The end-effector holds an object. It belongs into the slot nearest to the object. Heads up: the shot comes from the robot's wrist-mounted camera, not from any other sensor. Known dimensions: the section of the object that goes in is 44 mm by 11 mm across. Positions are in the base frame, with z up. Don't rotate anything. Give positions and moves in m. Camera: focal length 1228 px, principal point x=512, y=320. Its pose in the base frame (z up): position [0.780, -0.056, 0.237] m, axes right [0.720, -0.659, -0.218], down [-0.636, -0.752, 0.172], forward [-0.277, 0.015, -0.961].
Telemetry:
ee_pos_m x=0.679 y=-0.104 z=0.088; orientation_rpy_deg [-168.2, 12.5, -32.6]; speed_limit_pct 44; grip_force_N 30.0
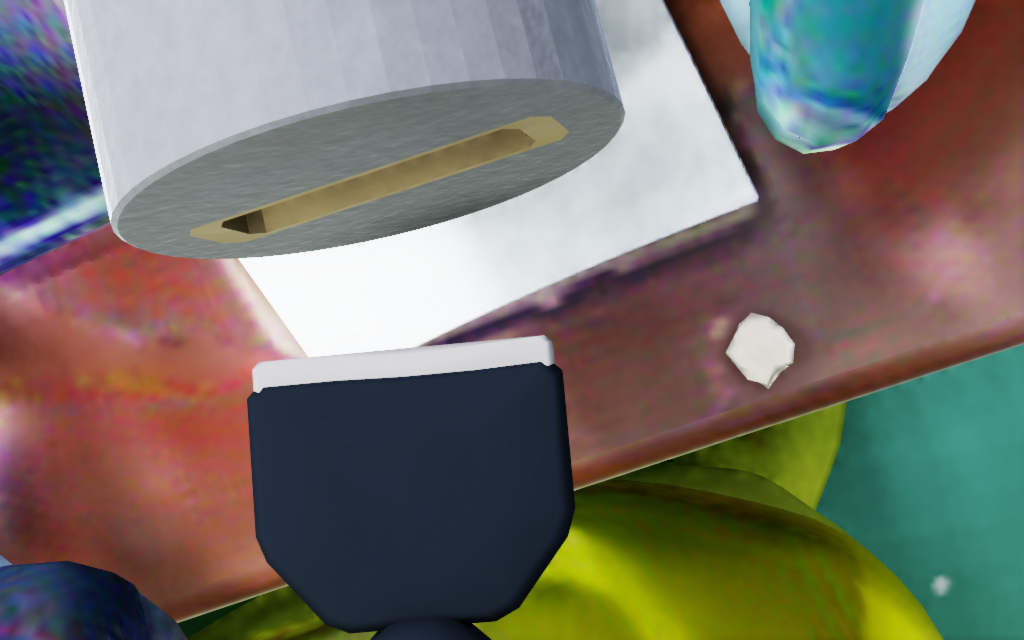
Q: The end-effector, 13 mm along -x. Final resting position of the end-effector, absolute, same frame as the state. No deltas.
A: x=0.666 y=-0.104 z=0.088
